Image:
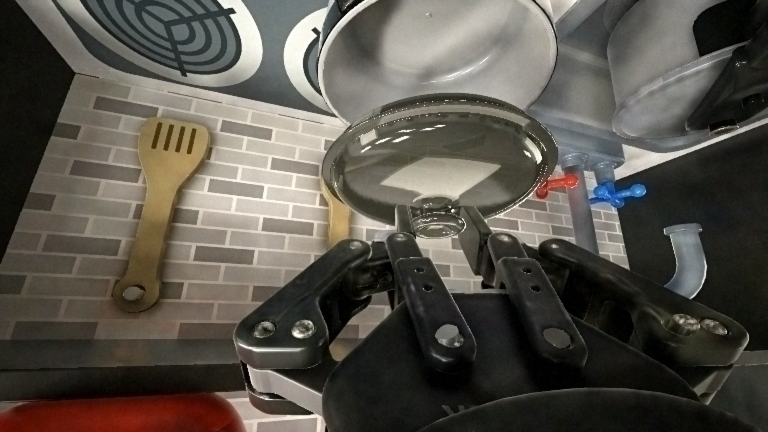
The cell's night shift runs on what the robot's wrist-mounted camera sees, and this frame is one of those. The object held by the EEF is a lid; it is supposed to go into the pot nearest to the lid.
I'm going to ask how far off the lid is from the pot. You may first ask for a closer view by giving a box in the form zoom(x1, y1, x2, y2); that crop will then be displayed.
zoom(270, 10, 670, 410)
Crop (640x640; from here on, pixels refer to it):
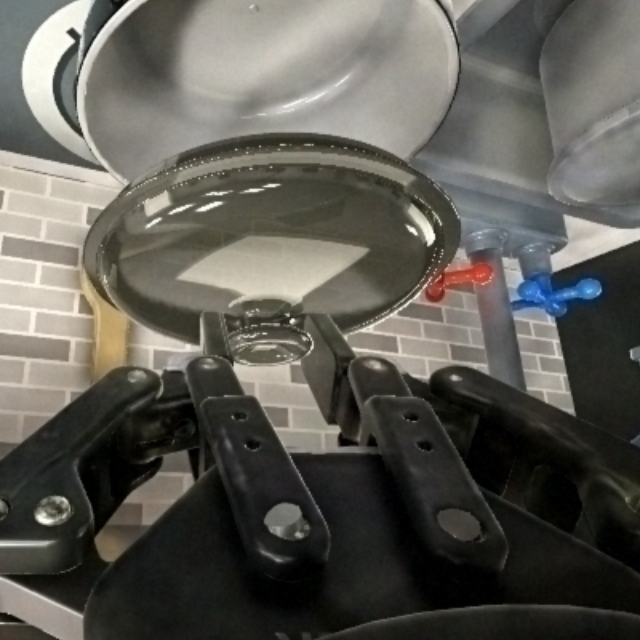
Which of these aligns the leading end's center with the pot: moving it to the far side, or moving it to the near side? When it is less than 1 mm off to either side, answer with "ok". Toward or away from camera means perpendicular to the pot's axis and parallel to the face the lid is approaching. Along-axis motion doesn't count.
Near side
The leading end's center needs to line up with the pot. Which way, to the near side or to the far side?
Near side
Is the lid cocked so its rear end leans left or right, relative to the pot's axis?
Right
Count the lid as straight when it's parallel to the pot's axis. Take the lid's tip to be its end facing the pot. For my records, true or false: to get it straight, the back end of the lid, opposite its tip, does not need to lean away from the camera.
False
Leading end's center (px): (260, 250)
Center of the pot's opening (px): (257, 129)
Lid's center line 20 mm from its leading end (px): (263, 300)
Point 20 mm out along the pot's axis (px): (258, 179)
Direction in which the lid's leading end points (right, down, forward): [0.01, -0.92, 0.39]
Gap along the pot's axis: 38 mm
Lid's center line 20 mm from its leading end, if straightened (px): (262, 303)
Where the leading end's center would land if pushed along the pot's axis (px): (257, 158)
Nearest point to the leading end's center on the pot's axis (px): (260, 228)
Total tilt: 5.5°
